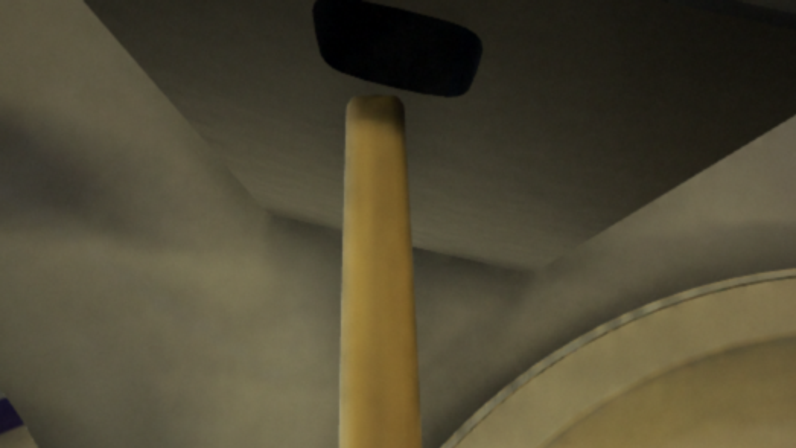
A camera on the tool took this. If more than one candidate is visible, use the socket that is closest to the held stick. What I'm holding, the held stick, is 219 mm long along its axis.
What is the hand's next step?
Tilt the held stick's back end 14 degrees left, pivoting on its leading end. Then push it straight in.

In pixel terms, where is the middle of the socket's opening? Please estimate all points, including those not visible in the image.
(396, 52)

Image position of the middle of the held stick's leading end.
(375, 109)

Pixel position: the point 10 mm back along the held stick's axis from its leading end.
(378, 280)

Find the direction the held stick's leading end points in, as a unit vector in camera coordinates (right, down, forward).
[-0.02, -0.99, 0.12]

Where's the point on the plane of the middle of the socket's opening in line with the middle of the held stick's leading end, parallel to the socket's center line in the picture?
(389, 49)

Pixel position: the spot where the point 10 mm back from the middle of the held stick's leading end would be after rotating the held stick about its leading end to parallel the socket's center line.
(334, 276)
